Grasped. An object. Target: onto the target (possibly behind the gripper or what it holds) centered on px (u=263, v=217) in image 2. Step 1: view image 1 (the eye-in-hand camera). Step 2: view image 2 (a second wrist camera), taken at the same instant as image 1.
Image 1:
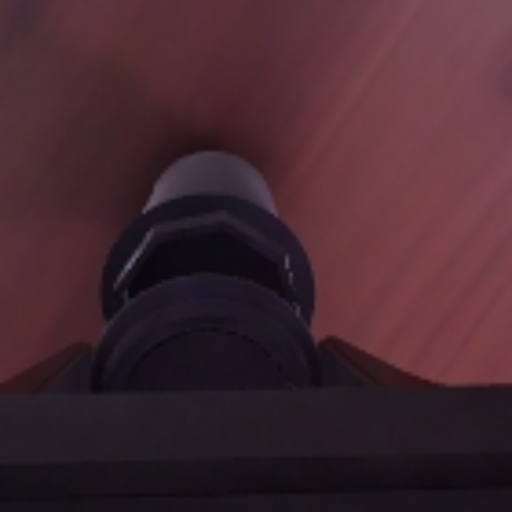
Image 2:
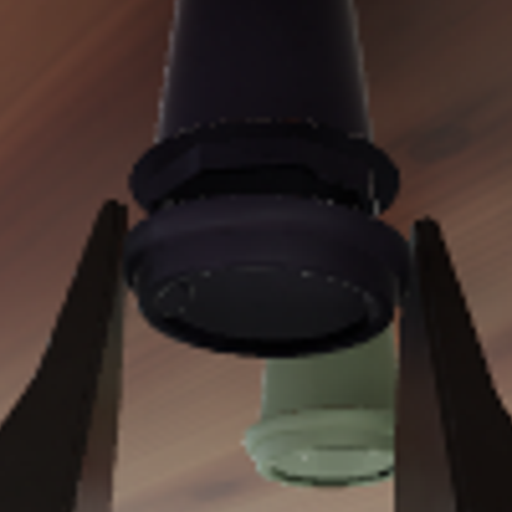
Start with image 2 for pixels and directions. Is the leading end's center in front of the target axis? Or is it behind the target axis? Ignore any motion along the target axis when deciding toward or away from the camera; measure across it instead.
In front
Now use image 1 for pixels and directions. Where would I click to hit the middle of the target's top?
[208, 308]
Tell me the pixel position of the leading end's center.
[206, 382]
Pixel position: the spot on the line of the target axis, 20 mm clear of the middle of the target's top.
[205, 382]
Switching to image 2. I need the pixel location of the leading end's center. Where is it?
[267, 260]
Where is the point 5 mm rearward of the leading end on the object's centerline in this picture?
[266, 298]
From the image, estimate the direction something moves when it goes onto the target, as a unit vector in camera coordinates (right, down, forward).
[-0.02, -0.85, 0.52]
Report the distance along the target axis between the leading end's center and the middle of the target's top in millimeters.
9 mm
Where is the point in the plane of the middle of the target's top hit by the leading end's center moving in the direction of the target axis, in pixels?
[267, 192]
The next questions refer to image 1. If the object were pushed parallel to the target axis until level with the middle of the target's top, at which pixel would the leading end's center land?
[207, 348]
